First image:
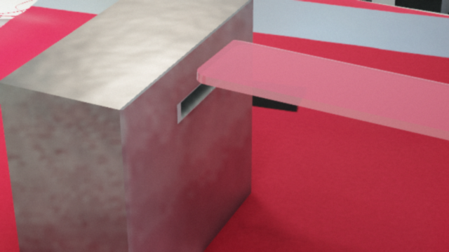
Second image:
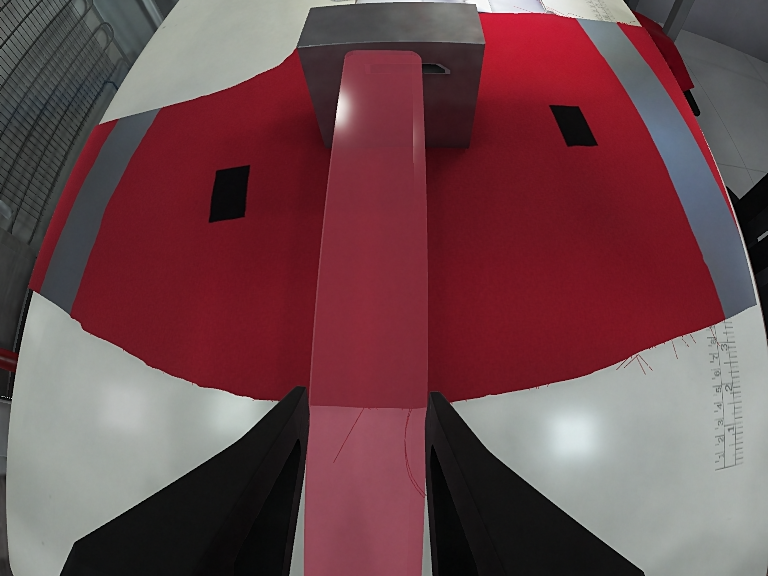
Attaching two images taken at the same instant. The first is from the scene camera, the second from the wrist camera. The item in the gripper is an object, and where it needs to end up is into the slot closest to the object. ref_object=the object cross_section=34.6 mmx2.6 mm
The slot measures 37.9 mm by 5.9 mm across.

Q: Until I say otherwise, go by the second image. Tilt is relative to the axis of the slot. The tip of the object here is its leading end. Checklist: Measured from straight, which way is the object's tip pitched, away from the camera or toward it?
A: The tip is pitched 2° toward the camera.

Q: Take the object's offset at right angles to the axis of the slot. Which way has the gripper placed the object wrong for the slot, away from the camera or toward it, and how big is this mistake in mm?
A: Toward the camera, 15.6 mm.

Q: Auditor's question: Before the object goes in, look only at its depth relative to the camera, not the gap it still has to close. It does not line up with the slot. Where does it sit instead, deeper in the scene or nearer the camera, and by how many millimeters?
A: Nearer the camera, 15.6 mm

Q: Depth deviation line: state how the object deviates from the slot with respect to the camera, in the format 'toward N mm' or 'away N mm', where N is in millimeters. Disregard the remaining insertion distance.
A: toward 15.6 mm

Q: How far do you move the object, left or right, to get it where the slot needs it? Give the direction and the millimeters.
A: 11.9 mm right

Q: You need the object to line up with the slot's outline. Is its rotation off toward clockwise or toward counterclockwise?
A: It's off toward clockwise.

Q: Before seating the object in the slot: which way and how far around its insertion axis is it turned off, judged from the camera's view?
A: clockwise 3°

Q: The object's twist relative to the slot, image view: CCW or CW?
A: CW
